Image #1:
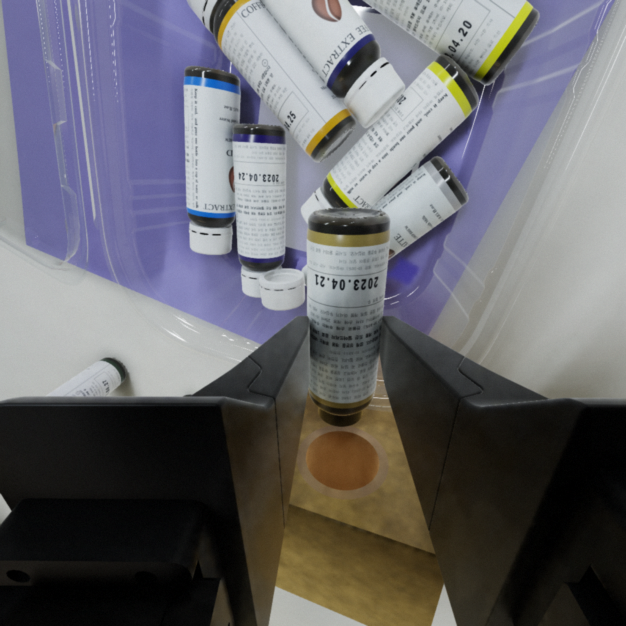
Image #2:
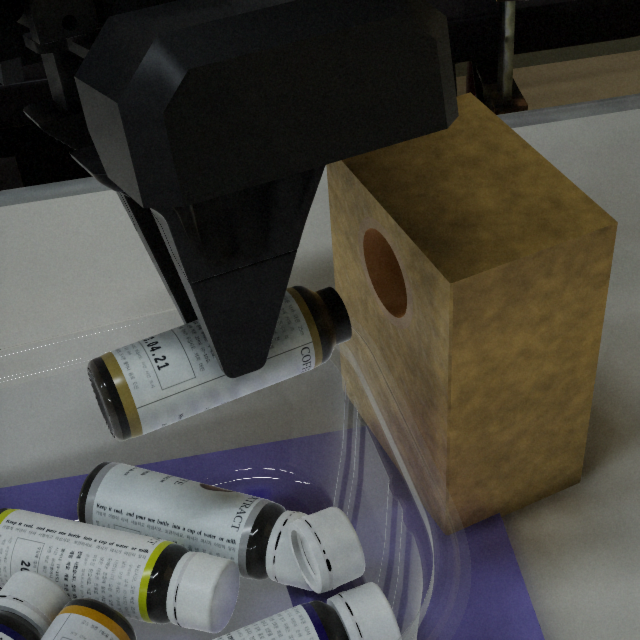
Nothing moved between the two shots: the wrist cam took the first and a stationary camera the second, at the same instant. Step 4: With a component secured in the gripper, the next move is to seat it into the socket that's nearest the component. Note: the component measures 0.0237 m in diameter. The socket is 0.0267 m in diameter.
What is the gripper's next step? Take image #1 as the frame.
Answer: Move the component 2 mm to the right and 6 mm toward the viewer. Then push it straight in.
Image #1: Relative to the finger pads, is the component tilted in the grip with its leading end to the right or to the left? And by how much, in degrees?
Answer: 1° left
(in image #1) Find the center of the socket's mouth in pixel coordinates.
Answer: (342, 457)
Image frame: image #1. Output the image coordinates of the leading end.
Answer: (340, 411)
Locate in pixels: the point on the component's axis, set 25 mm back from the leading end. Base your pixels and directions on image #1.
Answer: (342, 351)
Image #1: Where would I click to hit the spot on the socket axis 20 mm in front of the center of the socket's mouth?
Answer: (345, 415)
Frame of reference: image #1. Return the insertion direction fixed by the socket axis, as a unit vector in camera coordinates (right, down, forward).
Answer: [-0.01, 0.91, 0.42]
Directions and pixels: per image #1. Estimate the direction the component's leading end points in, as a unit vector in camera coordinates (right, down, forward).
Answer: [0.00, 0.91, 0.42]
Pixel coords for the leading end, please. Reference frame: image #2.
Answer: (338, 313)
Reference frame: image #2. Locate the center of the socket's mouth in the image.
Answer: (384, 273)
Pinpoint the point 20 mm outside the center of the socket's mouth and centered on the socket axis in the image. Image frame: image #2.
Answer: (320, 296)
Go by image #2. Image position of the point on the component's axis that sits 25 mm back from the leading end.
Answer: (257, 344)
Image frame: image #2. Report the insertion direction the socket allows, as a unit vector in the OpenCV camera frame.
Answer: [0.90, -0.33, 0.27]
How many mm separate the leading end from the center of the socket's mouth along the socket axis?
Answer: 16 mm
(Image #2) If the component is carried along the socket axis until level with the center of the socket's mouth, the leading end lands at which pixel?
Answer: (390, 294)
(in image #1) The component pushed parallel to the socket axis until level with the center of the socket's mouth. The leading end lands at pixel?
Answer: (338, 444)
